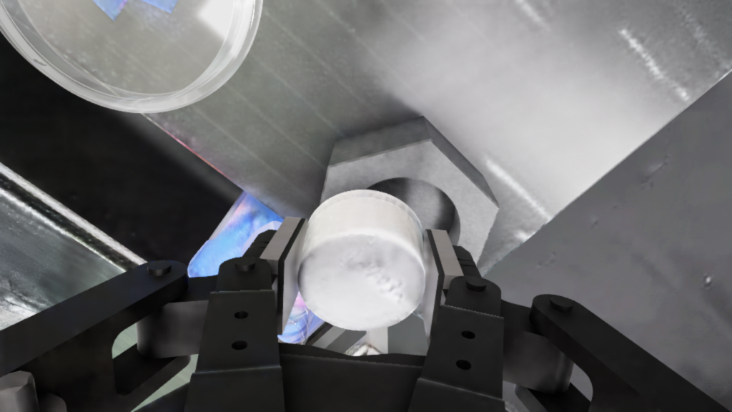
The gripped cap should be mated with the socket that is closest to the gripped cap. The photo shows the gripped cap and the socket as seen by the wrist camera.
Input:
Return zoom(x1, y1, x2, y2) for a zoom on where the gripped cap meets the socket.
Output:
zoom(170, 30, 500, 360)
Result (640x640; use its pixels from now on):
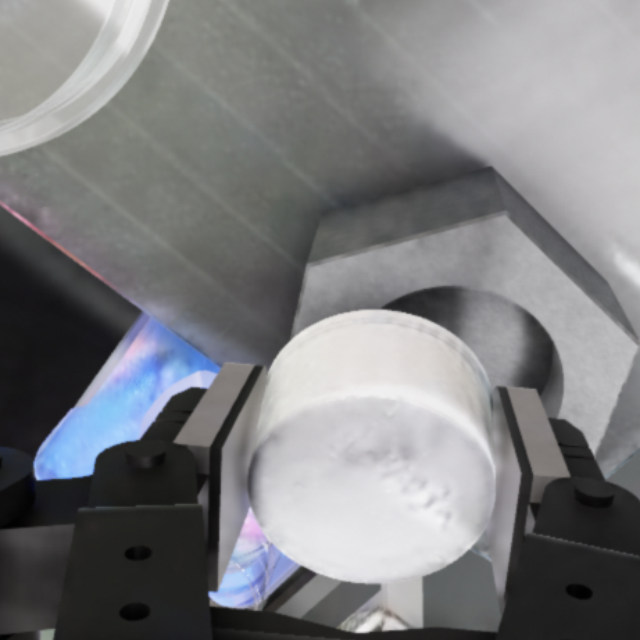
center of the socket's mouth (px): (449, 391)
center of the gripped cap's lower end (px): (377, 408)
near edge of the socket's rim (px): (451, 285)
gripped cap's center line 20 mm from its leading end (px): (372, 483)
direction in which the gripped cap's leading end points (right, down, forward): [0.04, -0.53, 0.85]
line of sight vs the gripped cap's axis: 36.4°
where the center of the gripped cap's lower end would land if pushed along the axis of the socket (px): (379, 388)
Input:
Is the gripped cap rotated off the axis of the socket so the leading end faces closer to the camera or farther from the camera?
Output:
closer
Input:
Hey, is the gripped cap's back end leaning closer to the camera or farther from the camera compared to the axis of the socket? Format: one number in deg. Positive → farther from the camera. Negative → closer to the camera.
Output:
6.9
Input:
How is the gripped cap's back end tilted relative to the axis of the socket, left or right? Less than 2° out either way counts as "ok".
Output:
ok
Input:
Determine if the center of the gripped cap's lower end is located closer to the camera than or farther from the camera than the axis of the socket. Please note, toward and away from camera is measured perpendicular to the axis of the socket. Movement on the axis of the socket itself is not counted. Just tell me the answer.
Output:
closer
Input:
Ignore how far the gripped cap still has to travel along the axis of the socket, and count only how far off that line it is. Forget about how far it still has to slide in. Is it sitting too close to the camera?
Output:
Yes
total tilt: 6.9°
